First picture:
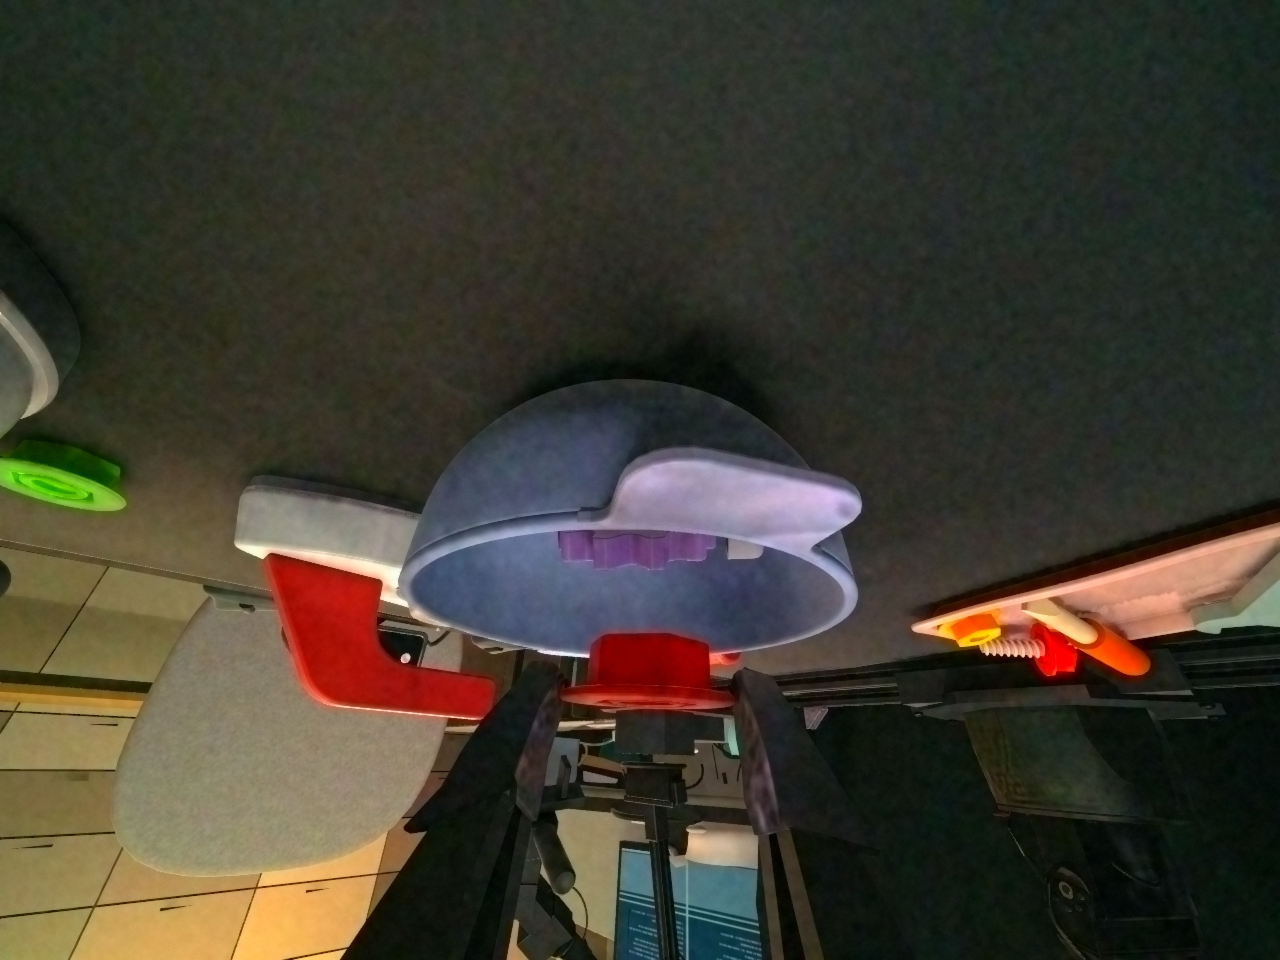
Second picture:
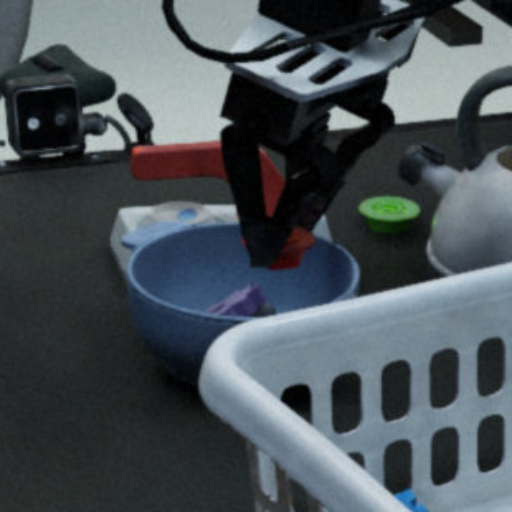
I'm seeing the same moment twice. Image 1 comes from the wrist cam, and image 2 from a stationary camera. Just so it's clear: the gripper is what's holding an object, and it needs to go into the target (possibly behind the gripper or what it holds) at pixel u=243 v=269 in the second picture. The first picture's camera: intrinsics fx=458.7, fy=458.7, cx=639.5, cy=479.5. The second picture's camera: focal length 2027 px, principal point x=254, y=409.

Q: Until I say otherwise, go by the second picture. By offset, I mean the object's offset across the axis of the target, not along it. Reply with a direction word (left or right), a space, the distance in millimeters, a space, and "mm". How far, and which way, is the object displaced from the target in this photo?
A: right 17 mm
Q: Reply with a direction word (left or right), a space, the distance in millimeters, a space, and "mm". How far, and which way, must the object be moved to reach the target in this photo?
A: left 17 mm
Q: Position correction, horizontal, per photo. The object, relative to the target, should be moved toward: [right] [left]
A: Left
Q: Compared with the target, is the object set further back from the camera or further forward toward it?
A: Further forward
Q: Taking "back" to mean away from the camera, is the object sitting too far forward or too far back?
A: too far forward
